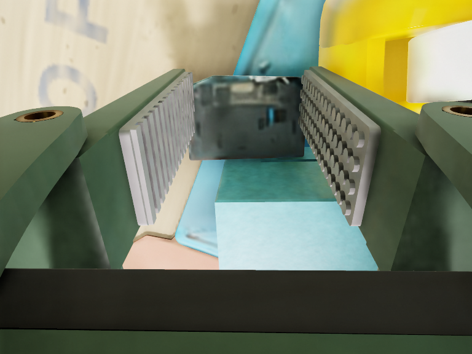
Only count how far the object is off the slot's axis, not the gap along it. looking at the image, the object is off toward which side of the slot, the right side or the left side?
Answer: the left side
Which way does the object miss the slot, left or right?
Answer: left
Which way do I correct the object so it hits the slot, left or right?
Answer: right
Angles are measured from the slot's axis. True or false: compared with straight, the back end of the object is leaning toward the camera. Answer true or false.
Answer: false
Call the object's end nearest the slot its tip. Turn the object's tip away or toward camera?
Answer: away
